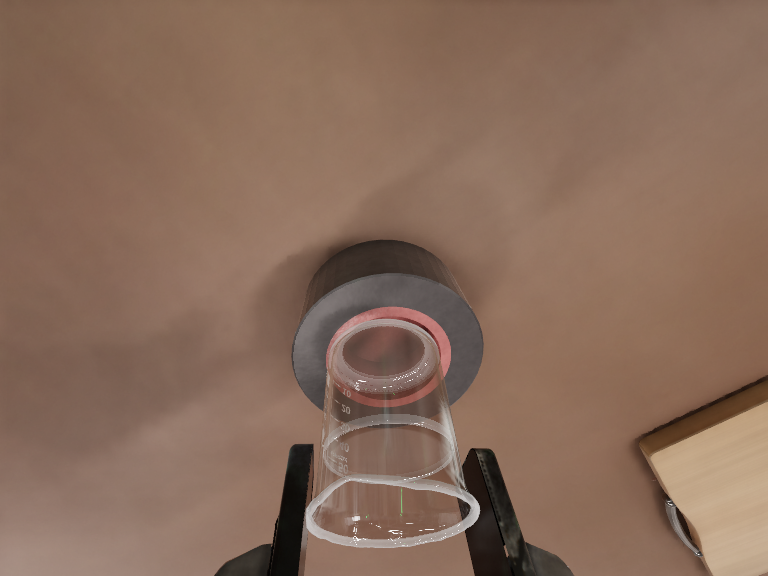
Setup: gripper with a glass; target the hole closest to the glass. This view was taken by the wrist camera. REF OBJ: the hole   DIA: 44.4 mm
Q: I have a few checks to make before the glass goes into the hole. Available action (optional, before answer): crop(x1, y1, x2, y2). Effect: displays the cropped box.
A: crop(200, 236, 540, 576)
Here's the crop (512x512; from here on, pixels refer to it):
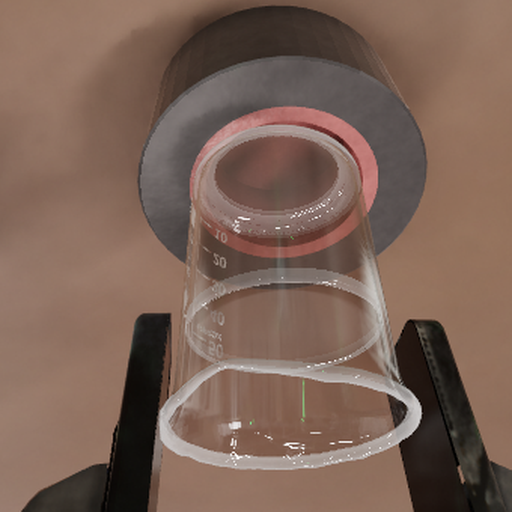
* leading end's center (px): [276, 173]
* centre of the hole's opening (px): [284, 188]
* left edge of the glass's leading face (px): [202, 179]
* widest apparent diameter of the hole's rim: 158 px
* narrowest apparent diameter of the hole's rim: 125 px
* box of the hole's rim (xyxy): [205, 121, 362, 247]
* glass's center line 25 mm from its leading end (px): [280, 257]
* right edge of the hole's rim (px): [362, 178]
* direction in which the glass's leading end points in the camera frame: [-0.04, -0.65, 0.76]
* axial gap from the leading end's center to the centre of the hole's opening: 4.4 mm
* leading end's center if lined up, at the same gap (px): [286, 198]
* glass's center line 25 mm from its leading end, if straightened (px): [284, 240]
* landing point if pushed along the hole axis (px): [275, 163]
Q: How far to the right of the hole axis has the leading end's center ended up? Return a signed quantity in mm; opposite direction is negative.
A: -1.7
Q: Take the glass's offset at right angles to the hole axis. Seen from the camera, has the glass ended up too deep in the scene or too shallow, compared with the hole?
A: Too shallow
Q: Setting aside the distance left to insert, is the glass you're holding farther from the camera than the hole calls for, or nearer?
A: Nearer
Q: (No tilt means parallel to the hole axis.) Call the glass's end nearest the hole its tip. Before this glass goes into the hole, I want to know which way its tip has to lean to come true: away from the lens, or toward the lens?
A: Away from the lens
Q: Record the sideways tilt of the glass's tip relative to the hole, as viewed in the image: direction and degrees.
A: Right, 3°
